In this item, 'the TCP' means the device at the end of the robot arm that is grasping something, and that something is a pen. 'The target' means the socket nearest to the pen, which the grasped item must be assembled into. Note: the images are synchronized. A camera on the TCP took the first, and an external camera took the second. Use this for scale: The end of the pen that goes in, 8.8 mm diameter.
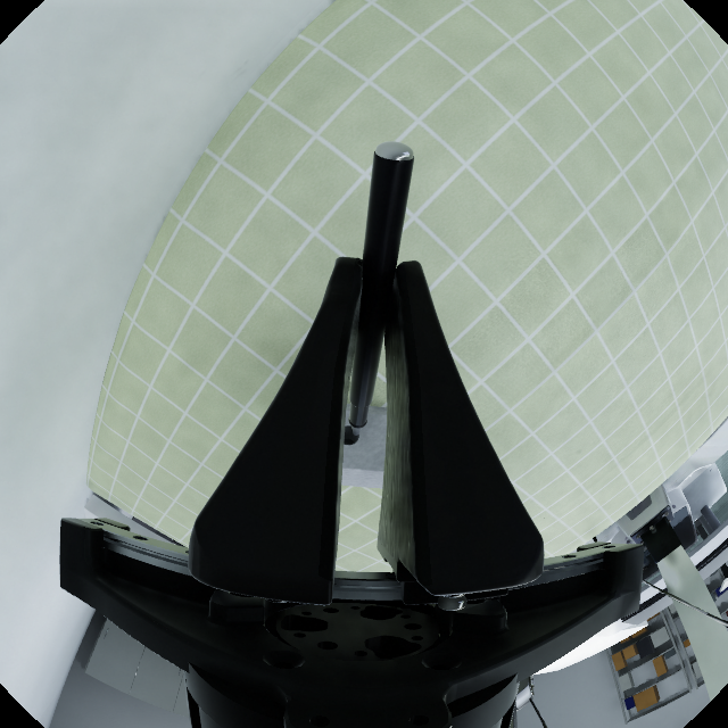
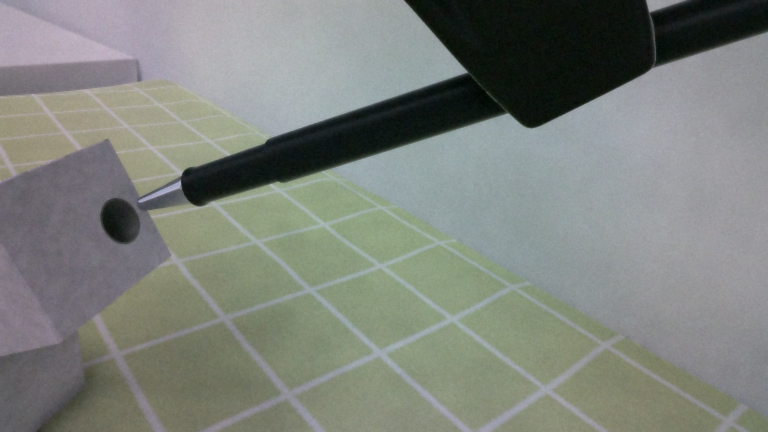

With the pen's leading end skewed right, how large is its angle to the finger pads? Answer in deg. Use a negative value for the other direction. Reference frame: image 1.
0
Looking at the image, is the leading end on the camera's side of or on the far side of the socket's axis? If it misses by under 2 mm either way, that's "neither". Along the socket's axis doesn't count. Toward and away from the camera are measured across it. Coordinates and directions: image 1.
camera's side
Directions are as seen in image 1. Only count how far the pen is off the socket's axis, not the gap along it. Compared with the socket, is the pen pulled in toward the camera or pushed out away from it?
Pulled in
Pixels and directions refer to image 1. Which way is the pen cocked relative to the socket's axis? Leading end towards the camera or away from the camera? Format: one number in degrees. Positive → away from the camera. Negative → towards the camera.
0
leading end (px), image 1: (356, 432)
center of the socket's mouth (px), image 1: (348, 435)
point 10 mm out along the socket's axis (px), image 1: (349, 428)
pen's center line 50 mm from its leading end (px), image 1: (363, 380)
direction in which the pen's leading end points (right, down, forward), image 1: [-0.07, 0.57, 0.82]
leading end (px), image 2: (141, 204)
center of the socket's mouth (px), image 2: (120, 221)
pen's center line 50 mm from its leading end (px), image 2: (336, 142)
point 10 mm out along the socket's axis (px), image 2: (152, 211)
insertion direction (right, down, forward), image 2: [-0.90, 0.24, 0.37]
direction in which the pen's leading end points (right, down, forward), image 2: [-0.91, 0.23, 0.36]
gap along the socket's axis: 11.6 mm
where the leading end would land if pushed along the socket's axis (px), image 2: (104, 216)
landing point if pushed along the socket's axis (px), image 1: (354, 440)
